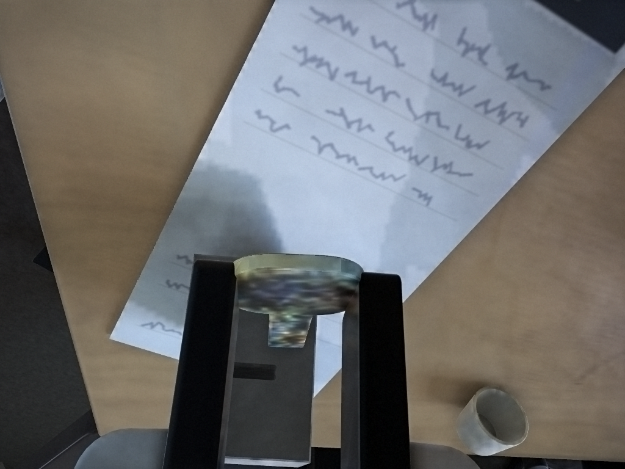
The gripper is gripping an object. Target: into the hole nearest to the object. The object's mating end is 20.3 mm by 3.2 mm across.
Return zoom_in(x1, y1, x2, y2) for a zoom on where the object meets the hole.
zoom_in(140, 199, 410, 469)
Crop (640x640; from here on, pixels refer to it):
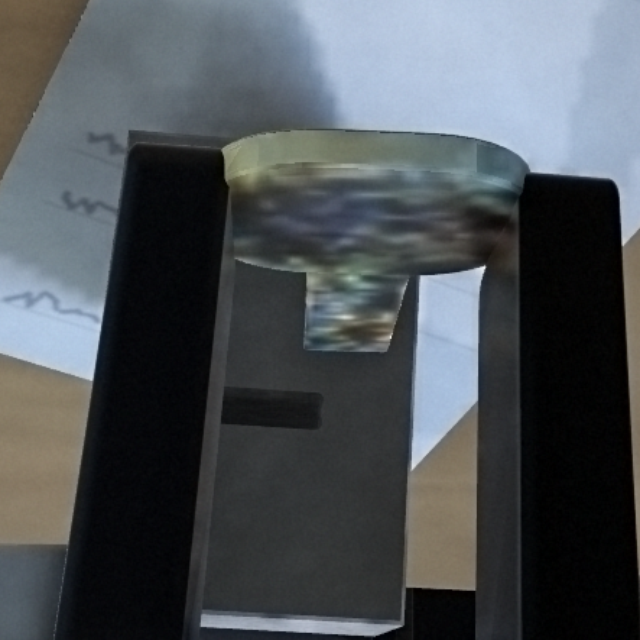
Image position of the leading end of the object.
[346, 336]
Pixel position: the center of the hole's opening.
[232, 405]
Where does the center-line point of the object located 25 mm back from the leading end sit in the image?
[358, 269]
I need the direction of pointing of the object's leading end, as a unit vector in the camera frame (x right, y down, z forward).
[-0.09, 0.40, 0.91]
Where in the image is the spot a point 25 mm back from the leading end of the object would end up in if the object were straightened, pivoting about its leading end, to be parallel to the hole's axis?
[361, 269]
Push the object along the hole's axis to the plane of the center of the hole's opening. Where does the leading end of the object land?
[334, 387]
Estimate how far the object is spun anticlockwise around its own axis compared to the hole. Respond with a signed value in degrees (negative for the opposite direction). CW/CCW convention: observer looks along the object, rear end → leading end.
+2
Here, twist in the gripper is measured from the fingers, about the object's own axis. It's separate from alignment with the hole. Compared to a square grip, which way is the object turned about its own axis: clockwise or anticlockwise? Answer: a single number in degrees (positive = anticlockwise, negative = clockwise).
+2
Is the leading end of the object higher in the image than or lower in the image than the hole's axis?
higher
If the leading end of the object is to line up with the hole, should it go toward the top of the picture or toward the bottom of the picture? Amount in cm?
0.24 cm down
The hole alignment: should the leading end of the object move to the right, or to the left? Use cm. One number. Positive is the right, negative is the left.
-1.20
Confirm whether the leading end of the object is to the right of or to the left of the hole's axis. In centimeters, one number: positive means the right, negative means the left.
+1.20
